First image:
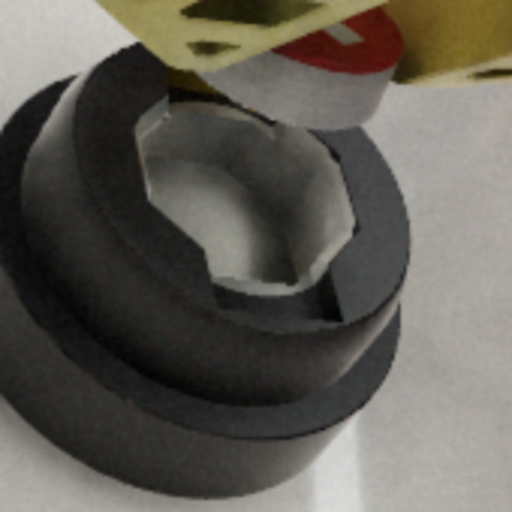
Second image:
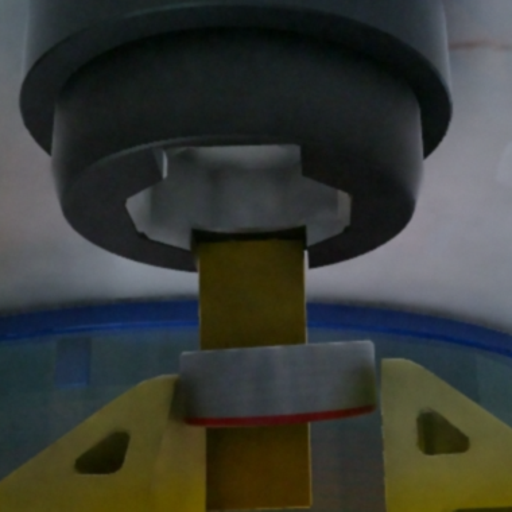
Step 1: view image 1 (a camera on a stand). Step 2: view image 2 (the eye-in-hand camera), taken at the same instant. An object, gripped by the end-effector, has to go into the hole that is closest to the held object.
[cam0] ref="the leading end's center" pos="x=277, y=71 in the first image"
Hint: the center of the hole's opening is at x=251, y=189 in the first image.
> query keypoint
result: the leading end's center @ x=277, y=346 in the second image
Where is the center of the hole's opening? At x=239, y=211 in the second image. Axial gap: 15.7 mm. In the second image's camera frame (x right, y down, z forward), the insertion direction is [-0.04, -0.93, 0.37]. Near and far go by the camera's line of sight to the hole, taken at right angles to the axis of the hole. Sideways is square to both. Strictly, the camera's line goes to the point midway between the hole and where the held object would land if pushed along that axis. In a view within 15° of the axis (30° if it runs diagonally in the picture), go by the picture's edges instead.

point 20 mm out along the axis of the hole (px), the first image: x=336, y=71
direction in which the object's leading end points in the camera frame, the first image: [-0.33, 0.83, 0.46]
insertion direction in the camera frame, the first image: [-0.41, 0.64, 0.65]
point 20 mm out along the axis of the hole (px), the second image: x=239, y=378
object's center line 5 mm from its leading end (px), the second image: x=279, y=390
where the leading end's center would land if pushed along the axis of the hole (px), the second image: x=275, y=219
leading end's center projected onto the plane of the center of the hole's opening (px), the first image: x=213, y=163

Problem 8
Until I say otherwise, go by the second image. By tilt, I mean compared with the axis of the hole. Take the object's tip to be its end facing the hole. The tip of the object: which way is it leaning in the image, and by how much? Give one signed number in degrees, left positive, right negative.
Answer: 3°

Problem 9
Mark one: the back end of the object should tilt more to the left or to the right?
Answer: left

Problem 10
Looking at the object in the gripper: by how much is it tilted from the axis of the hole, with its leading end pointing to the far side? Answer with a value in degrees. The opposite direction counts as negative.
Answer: -16

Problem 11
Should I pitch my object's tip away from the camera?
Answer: Yes.

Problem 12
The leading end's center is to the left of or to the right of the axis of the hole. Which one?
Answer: right

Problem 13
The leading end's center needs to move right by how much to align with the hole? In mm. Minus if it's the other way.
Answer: -4.2

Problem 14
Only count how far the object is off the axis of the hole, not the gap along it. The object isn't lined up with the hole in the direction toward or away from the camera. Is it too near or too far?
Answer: Too far

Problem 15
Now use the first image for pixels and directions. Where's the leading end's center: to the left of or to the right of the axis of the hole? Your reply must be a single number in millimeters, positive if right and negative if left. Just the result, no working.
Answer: -5.0

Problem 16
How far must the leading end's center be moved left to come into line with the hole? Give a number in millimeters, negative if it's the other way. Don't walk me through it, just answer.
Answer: -5.0

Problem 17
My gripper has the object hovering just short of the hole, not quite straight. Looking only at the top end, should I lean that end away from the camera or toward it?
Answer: Toward the camera.

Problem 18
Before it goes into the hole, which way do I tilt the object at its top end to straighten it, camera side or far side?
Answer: Camera side
